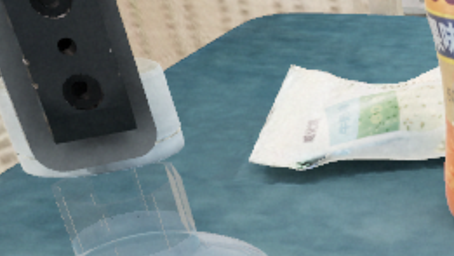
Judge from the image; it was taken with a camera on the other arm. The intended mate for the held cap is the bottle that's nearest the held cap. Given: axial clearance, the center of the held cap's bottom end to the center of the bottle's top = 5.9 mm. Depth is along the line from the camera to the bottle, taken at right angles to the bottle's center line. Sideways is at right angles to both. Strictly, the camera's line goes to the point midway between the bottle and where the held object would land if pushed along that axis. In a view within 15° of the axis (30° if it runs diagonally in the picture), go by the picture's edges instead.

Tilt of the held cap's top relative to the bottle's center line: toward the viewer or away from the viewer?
away

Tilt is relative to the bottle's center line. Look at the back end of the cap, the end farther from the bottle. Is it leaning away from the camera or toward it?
Away

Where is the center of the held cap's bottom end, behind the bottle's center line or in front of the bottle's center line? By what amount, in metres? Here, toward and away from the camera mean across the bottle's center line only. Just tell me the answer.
0.0003 m behind

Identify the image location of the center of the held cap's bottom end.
[106, 155]

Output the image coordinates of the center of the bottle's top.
[116, 181]

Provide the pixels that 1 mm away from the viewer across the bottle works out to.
1.7

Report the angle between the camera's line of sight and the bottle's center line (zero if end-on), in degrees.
69

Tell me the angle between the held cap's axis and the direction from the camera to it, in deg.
77

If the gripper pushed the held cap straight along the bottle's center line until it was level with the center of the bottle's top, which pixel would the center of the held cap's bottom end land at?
[115, 181]
